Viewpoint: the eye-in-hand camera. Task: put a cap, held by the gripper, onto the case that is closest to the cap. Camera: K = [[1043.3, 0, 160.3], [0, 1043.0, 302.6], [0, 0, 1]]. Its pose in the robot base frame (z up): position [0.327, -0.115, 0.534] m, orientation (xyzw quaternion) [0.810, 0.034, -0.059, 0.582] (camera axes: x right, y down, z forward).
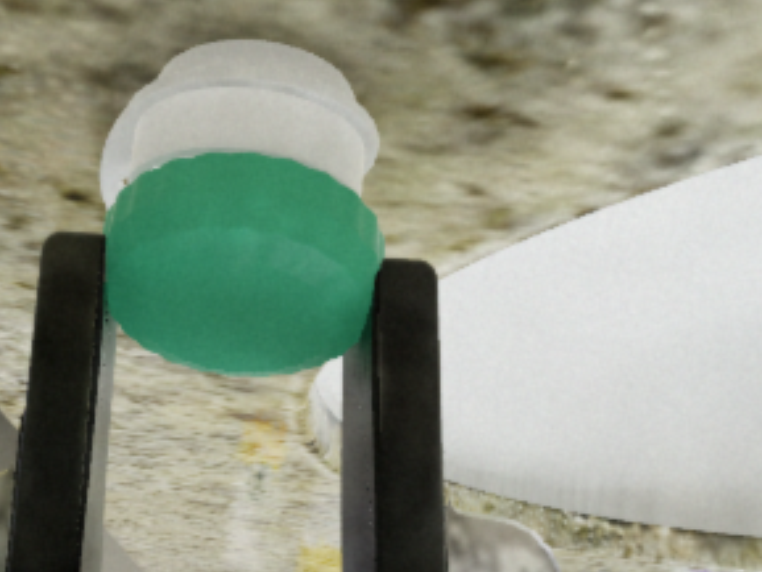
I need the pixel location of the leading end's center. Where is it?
(242, 245)
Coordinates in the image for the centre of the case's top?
(241, 202)
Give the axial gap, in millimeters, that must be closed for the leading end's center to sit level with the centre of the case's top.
5.3 mm
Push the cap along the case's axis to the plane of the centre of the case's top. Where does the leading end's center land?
(247, 203)
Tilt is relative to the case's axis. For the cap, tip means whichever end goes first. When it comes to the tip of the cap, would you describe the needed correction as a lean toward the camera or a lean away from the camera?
Toward
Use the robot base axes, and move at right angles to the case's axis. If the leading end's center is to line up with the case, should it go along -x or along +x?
-x
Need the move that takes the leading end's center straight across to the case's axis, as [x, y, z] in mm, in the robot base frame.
[-0.6, -0.2, 0.0]
